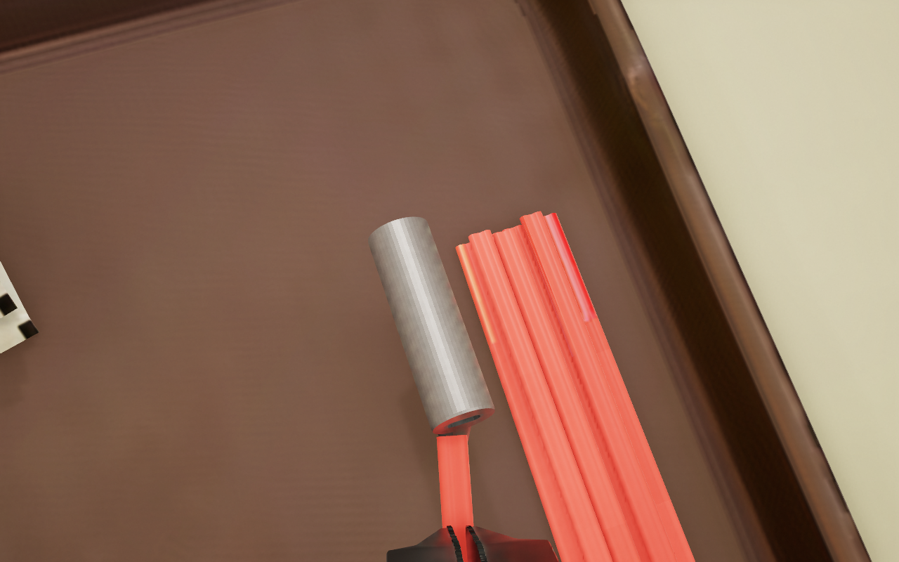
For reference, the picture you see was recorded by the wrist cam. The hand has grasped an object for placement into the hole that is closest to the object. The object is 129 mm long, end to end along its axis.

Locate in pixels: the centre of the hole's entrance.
[463, 421]
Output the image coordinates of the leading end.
[451, 436]
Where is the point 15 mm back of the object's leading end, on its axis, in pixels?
[456, 507]
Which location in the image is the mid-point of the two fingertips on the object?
[458, 537]
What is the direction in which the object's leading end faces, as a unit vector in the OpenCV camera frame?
[-0.07, -0.97, 0.22]
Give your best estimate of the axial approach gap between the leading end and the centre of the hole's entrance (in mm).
1.6
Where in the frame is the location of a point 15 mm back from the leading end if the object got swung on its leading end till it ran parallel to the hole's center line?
[474, 502]
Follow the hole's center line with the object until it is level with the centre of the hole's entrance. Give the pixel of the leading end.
[449, 429]
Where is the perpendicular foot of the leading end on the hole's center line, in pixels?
[466, 428]
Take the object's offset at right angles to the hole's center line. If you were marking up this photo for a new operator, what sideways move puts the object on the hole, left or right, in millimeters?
Right, 3.5 mm
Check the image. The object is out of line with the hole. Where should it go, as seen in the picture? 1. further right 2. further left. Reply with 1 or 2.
1
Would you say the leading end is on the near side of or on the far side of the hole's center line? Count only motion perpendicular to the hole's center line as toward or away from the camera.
Far side
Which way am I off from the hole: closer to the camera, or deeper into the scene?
Deeper into the scene.
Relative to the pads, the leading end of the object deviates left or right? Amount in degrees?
0°
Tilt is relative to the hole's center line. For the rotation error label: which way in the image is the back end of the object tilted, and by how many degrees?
Left, 15°
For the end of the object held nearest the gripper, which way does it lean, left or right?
left
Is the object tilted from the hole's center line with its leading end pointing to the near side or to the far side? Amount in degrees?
7° to the near side
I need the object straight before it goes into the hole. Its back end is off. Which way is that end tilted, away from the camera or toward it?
Away from the camera.
